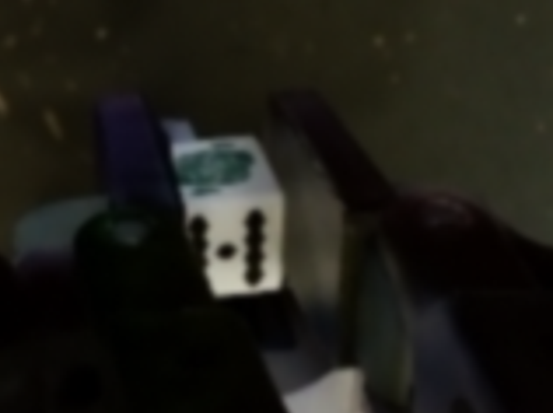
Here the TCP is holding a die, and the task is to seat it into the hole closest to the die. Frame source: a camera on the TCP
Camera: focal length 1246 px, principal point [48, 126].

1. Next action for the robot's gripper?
Roll the die 3.8° clockwise, as seen from its back end. Then push it straight in.

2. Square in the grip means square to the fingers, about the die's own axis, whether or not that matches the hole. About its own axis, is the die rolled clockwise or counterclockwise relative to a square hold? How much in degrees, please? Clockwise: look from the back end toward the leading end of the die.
Counterclockwise, 2.7°

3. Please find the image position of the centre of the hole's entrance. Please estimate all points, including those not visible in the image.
[212, 306]

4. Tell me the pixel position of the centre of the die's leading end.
[212, 263]

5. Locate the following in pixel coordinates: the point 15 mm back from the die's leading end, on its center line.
[215, 173]

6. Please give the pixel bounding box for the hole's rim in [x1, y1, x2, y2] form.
[146, 267, 284, 348]

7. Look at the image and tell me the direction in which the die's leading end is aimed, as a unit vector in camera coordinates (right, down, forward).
[0.05, 0.86, 0.51]

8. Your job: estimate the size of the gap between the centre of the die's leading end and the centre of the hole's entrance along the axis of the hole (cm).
0.75 cm

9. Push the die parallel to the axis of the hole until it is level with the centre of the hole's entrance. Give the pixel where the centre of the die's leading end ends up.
[210, 305]
